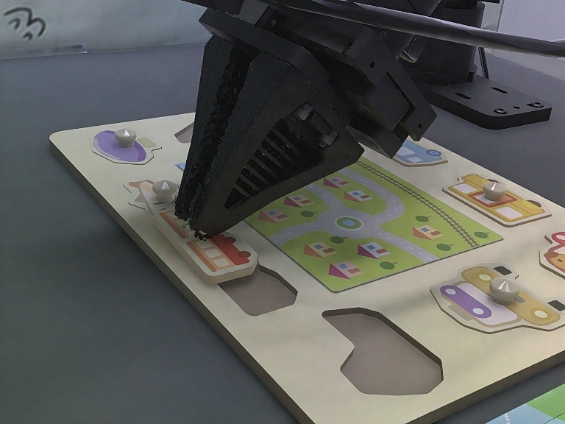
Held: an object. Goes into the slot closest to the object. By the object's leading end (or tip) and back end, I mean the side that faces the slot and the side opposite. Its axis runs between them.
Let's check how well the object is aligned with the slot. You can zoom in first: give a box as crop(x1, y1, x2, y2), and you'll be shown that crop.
crop(60, 94, 390, 424)
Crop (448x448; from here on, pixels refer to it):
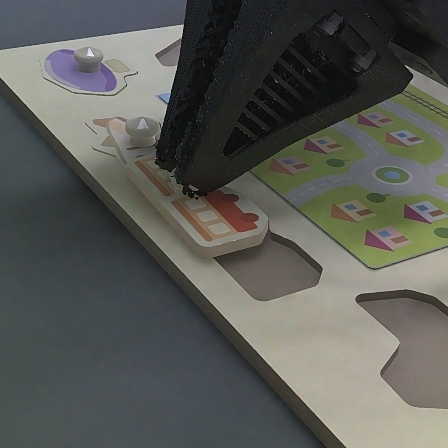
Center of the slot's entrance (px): [244, 240]
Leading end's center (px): [196, 202]
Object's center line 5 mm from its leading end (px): [196, 189]
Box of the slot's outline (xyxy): [167, 192, 320, 298]
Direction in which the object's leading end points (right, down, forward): [-0.07, 0.88, 0.46]
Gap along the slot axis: 1.8 mm
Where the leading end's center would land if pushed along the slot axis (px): [196, 207]
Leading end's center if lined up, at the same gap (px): [245, 235]

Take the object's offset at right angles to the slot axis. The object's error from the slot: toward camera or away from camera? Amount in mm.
Away from camera, 19.2 mm.

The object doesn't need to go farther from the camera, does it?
No, it doesn't.

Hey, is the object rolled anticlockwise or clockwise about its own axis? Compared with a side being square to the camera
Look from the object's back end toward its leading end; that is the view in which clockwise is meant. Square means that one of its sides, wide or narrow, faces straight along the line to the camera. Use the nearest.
Anticlockwise

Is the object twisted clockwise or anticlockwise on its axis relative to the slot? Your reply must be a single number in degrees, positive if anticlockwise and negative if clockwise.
-1.5

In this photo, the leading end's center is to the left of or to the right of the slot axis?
Left

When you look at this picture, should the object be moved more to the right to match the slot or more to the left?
right
